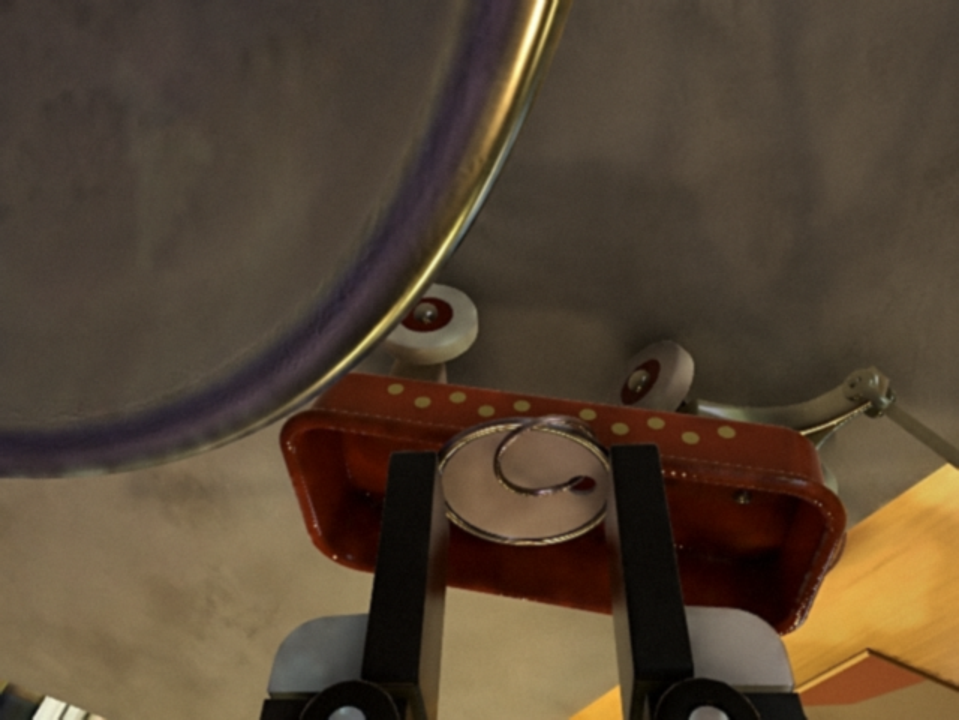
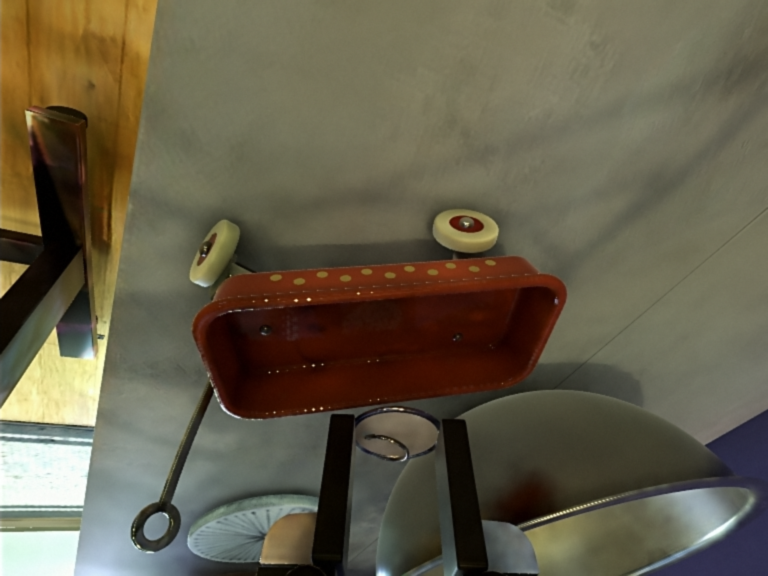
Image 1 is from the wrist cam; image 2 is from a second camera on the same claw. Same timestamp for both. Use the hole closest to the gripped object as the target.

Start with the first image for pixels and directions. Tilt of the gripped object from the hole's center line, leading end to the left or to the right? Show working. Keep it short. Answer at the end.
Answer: Leading end at (529, 475)
10 mm back along its center line: (530, 527)
If it were straight, that would be at (518, 526)
The difference has a component of 12.4 px to the right
At about 6.65 px/mm, that's 12.4 / 6.65 = 1.9 mm
Its back end leans asin(1.9 / 10) = 11° that way, so its leading end points to the left
So: Left

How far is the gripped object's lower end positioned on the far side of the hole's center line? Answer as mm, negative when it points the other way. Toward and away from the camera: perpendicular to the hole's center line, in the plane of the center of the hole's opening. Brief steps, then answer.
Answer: The first image: leading end at (529, 475), hole at (542, 536)
The second image: leading end at (393, 429), hole at (391, 355)
Let g be the gap along the axis, d the offset away from the first image's camera, and s the offset to the right in the first image
s ≈ -4.3 mm
In the first image it looks -8.9 mm out along the axis: 0.82 g + 0.57 d + 0.01 s = -8.9
In the second image it looks 22.8 mm out along the axis: 0.78 g - 0.59 d - 0.21 s = 22.8
Solving: g = 7.8 mm, d = -26.8 mm
So: -26.8

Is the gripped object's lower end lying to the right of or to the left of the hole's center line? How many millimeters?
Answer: 4.3 mm left

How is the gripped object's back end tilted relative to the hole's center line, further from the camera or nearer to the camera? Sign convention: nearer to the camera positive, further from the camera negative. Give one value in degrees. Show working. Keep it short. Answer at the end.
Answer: Leading end at (529, 475)
10 mm back along its center line: (530, 527)
If it were straight, that would be at (518, 526)
The difference has a component of 1.3 px nearer to the camera
At about 3.84 px/mm, that's 1.3 / 3.84 = 0.3 mm
Its back end leans asin(0.3 / 10) = 2° that way, so its leading end points further from the camera
So: 2
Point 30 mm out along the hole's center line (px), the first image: (511, 688)
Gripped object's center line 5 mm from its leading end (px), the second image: (393, 444)
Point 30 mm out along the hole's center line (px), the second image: (416, 456)
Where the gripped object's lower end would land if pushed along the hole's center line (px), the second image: (389, 408)
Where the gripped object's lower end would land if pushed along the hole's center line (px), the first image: (538, 439)

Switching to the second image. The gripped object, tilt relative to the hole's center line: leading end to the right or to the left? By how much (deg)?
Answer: 11° right

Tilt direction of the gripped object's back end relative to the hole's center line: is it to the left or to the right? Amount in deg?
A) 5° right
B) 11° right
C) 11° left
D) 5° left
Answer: C
